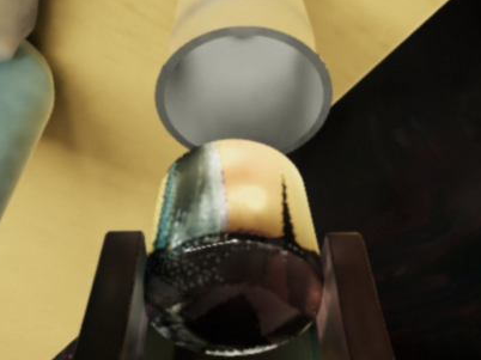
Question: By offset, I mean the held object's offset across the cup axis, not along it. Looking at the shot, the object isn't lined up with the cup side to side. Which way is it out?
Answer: Left
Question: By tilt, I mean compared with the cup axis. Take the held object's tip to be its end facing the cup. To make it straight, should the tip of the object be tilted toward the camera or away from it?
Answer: The tip should be tilted 10° toward the camera.
